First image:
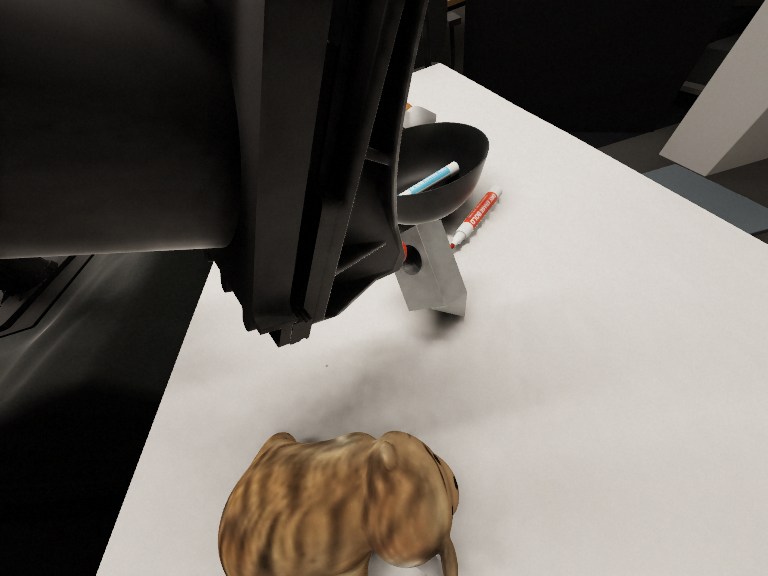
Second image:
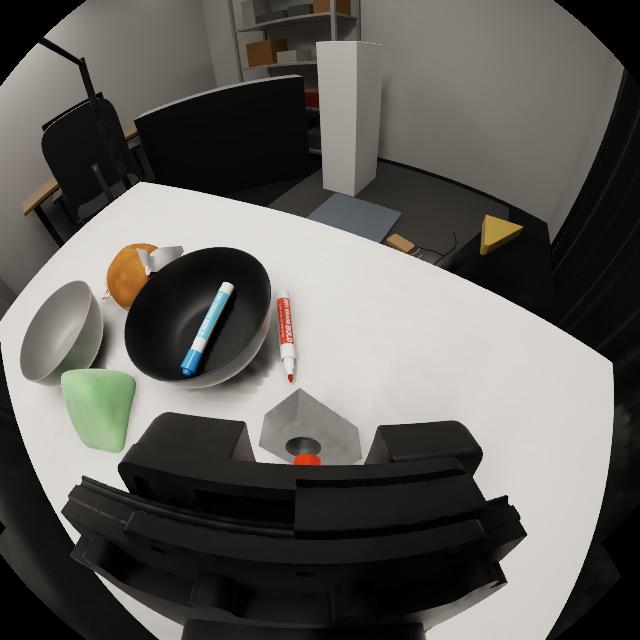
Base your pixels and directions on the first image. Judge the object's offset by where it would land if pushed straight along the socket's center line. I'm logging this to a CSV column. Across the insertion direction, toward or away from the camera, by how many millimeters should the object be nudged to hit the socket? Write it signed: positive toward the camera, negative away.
-13.5

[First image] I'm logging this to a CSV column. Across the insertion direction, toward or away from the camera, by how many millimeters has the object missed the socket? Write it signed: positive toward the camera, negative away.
13.5

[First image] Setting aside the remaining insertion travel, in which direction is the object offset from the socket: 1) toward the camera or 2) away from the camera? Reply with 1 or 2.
1

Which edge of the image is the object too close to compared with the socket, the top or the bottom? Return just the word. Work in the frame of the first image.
top

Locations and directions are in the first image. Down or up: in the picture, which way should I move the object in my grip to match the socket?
down
